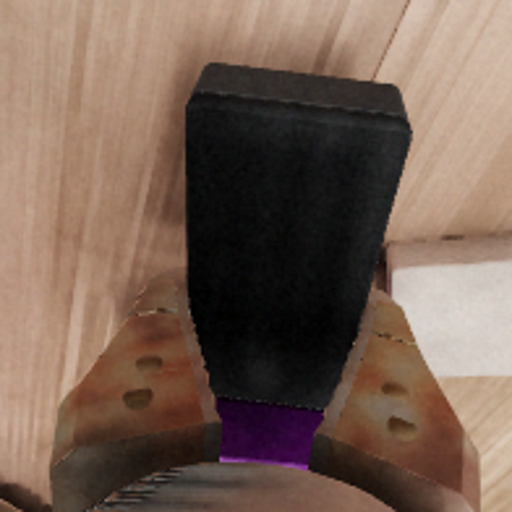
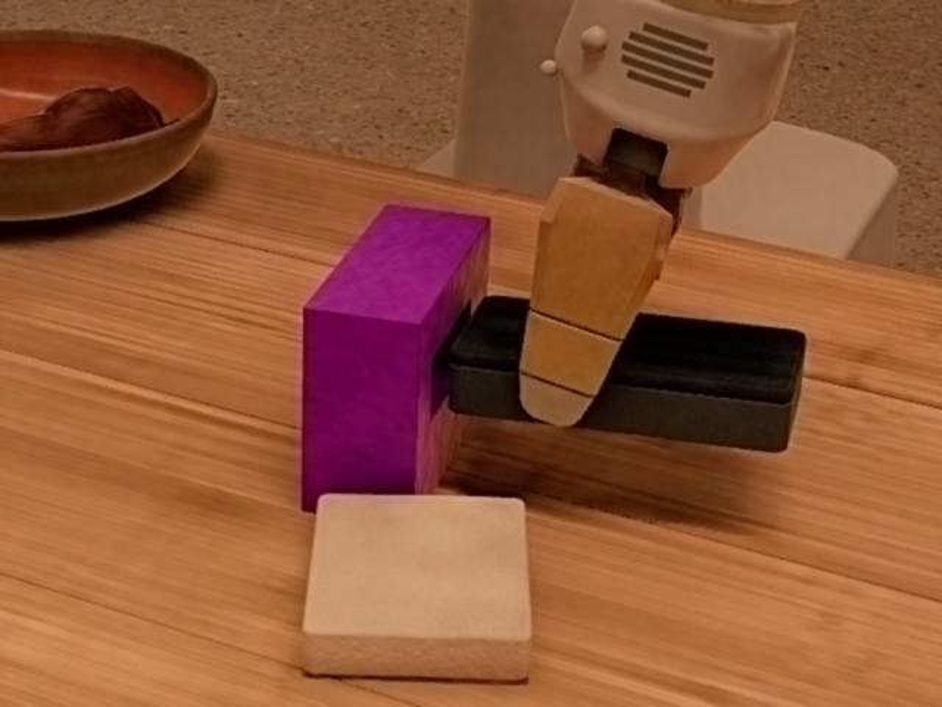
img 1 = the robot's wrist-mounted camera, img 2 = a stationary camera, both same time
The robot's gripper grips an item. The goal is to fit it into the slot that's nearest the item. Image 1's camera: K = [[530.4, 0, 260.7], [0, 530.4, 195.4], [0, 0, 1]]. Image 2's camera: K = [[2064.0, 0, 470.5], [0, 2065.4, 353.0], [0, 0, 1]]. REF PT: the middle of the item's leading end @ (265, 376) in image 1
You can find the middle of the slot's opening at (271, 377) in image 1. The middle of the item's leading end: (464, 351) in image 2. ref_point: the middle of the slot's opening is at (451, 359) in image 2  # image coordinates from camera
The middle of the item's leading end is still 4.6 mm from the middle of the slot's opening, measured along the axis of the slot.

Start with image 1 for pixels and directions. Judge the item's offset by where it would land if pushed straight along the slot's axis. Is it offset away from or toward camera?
Toward
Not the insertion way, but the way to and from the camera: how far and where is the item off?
3.0 mm too close to the camera
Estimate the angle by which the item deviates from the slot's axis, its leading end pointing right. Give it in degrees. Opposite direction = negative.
+1
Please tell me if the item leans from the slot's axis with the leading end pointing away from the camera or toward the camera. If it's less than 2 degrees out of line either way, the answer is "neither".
neither
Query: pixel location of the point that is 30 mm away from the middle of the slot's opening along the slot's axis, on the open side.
(279, 331)
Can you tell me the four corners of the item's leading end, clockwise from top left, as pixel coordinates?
(203, 342), (334, 358), (335, 412), (191, 394)
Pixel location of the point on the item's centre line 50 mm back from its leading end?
(277, 293)
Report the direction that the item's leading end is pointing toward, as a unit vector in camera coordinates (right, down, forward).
[-0.08, 0.80, 0.60]
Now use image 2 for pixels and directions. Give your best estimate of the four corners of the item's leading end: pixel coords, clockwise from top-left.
(482, 294), (479, 353), (446, 411), (447, 349)
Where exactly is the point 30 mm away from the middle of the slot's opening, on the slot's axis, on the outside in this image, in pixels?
(525, 369)
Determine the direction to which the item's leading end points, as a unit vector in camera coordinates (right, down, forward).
[-0.97, -0.12, 0.20]
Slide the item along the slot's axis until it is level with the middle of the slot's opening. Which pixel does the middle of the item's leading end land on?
(453, 349)
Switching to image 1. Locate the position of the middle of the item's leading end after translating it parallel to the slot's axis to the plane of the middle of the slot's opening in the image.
(264, 382)
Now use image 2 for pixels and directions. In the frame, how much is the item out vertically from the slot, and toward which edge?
3.7 mm, toward the top edge
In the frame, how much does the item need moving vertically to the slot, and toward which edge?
3.7 mm, toward the bottom edge
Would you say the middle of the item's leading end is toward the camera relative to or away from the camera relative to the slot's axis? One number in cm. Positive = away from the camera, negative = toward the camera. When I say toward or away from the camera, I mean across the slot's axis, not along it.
+0.12
